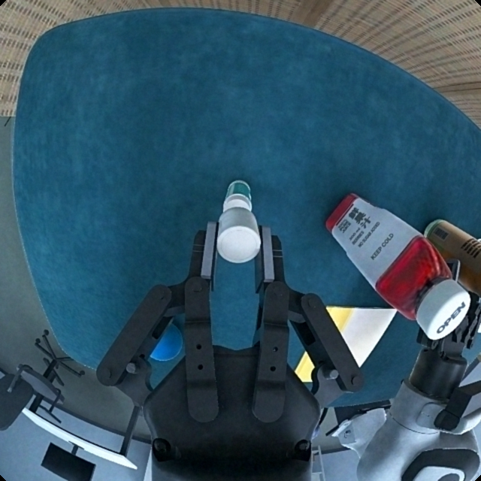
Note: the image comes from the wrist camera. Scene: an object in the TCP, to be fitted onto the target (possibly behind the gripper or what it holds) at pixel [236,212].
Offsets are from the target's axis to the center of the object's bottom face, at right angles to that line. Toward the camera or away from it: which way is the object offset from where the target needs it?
Toward
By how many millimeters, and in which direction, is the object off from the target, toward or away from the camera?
3 mm toward the camera
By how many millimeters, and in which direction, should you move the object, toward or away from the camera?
3 mm away from the camera
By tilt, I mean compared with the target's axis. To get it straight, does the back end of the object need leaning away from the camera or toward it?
Toward the camera
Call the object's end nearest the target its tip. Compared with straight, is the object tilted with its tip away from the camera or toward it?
It's tilted with its tip toward the camera.
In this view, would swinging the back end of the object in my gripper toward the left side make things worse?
No
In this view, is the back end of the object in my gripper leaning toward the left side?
No
